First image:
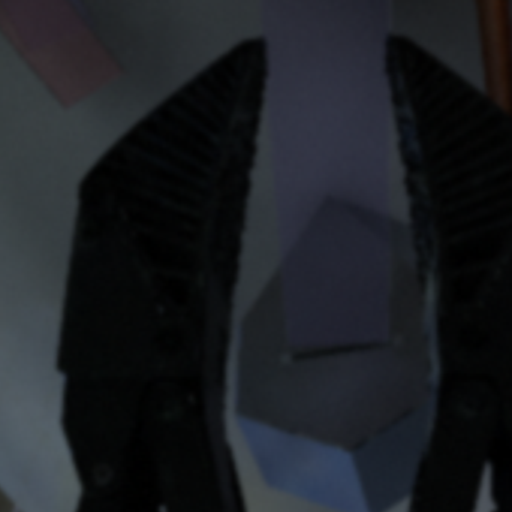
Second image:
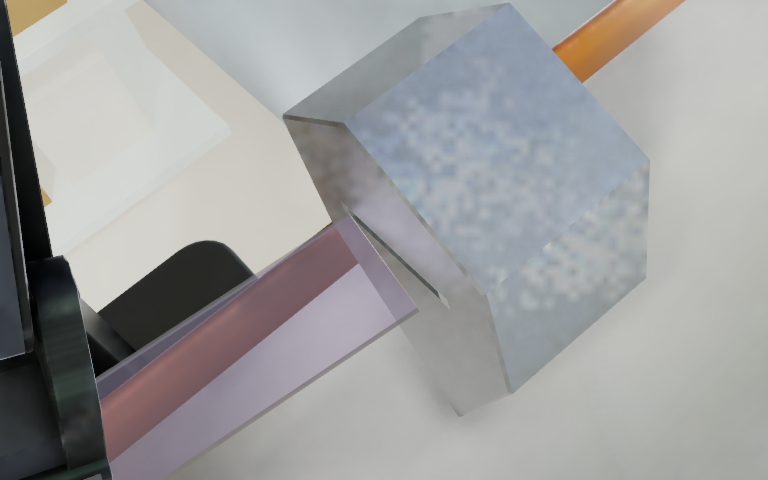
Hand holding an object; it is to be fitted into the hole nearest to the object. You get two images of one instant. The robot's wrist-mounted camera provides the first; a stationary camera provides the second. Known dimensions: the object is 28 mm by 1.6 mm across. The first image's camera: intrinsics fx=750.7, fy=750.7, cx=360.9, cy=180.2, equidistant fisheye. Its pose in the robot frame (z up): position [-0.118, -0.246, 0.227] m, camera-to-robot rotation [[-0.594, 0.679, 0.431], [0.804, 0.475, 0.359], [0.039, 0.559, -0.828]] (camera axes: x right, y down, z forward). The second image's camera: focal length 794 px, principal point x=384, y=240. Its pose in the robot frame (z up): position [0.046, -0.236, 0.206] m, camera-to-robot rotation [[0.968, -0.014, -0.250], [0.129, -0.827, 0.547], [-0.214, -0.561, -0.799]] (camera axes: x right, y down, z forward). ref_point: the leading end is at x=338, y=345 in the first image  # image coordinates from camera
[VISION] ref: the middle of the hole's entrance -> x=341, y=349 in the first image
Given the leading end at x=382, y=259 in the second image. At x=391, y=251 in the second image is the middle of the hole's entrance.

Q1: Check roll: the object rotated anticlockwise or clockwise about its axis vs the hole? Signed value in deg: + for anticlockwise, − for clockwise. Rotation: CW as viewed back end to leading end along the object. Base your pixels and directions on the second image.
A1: -1
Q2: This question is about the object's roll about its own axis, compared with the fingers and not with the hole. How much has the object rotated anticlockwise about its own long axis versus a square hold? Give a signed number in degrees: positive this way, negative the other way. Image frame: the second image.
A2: 3
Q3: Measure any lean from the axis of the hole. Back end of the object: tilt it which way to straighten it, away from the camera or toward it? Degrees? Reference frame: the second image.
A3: Toward the camera, 8°
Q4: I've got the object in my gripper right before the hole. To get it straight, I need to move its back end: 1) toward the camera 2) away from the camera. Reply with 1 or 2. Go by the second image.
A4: 1
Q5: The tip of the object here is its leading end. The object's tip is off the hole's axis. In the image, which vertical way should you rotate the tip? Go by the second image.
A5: Up
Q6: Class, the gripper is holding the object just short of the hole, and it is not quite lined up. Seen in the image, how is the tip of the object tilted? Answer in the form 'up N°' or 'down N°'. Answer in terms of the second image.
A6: down 5°
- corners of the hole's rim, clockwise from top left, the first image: x=290, y=353, x=391, y=337, x=393, y=345, x=290, y=361
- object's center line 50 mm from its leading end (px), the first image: x=332, y=193
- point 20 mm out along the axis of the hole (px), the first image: x=328, y=299
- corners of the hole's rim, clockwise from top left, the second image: x=347, y=207, x=437, y=291, x=440, y=300, x=351, y=216
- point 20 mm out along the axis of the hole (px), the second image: x=311, y=314
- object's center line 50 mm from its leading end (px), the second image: x=163, y=403
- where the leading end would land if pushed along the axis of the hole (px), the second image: x=392, y=251
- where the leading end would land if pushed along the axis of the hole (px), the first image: x=340, y=351
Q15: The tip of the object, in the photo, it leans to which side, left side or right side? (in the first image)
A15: left
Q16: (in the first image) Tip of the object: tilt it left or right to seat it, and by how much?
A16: Right by 9°
